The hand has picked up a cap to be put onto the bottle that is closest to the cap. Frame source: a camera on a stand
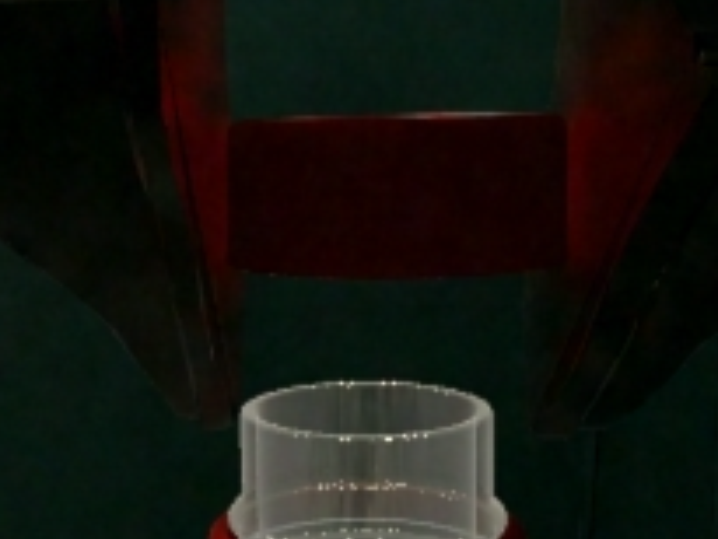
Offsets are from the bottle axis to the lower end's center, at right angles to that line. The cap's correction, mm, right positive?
-3.0 mm

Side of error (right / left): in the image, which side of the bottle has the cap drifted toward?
Right

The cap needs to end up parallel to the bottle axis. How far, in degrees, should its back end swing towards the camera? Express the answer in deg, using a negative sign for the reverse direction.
1

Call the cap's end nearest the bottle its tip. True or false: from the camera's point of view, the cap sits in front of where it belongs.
True

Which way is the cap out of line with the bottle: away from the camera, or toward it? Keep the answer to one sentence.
It is out of line toward the camera.
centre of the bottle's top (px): (365, 406)
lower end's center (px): (395, 259)
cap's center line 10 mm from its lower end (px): (394, 152)
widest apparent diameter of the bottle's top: 251 px
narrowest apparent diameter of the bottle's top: 56 px
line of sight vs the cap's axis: 84 degrees
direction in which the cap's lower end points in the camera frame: [0.03, 0.99, 0.14]
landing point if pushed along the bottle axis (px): (396, 419)
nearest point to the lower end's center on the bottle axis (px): (363, 253)
